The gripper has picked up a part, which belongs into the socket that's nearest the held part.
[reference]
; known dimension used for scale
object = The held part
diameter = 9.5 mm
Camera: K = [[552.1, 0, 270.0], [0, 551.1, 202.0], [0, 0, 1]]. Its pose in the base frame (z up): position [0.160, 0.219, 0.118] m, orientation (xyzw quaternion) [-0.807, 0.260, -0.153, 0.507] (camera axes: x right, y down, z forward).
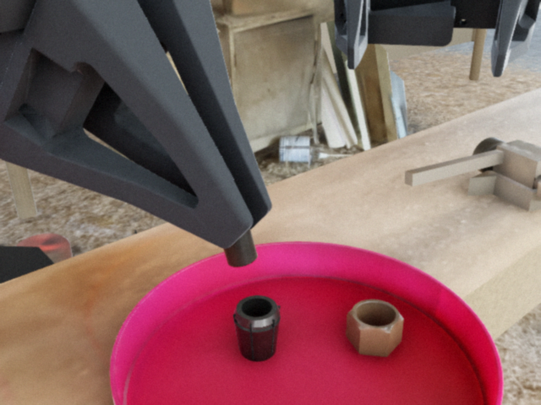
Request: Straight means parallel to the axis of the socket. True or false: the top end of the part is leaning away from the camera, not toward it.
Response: True
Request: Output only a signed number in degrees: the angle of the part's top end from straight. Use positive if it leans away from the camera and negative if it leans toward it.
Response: 8
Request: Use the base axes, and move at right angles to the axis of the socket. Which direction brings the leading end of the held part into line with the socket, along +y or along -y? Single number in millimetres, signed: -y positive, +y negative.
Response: -1.1
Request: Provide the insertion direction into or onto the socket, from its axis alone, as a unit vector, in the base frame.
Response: [0.00, 0.00, -1.00]
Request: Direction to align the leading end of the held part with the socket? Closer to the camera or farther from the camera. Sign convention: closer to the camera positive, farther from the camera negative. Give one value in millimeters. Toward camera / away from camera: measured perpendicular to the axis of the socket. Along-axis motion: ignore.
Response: -3.7
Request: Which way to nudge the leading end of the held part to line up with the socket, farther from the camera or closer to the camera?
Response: farther
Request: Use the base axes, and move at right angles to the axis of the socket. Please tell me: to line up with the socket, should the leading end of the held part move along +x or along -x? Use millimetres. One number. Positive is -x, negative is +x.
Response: -5.2
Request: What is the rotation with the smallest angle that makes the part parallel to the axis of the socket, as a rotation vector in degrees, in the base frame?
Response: [13, 7, 0]
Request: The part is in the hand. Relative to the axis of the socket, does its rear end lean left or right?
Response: left
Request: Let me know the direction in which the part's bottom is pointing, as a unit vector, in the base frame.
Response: [0.12, -0.23, -0.97]
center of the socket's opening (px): (256, 307)
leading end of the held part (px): (243, 260)
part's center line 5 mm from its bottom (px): (238, 246)
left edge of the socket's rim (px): (241, 308)
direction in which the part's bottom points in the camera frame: [0.24, 0.92, 0.32]
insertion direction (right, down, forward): [0.02, 0.90, 0.44]
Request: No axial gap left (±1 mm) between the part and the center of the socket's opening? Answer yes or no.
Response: no
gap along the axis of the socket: 20.9 mm
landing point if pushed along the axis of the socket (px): (245, 314)
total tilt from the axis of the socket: 15°
